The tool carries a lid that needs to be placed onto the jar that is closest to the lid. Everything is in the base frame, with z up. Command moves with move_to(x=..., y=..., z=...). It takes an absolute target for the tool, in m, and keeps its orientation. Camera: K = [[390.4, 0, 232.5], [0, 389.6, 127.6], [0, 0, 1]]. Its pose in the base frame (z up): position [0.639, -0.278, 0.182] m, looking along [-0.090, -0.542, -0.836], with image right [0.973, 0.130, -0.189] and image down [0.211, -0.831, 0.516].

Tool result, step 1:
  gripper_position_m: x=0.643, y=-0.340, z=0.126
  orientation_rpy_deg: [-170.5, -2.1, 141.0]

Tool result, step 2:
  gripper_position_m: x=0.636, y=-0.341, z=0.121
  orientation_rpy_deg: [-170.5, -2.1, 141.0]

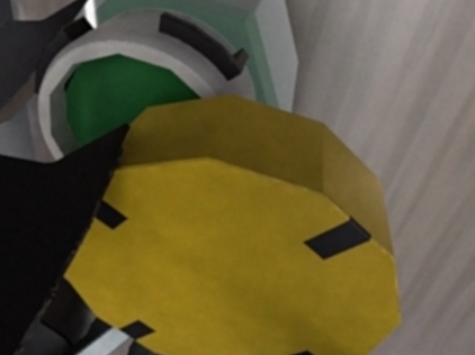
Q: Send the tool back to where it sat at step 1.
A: move_to(x=0.643, y=-0.340, z=0.126)
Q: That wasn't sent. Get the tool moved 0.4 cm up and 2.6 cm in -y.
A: move_to(x=0.636, y=-0.367, z=0.125)
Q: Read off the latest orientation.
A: [-170.5, -2.1, 141.0]
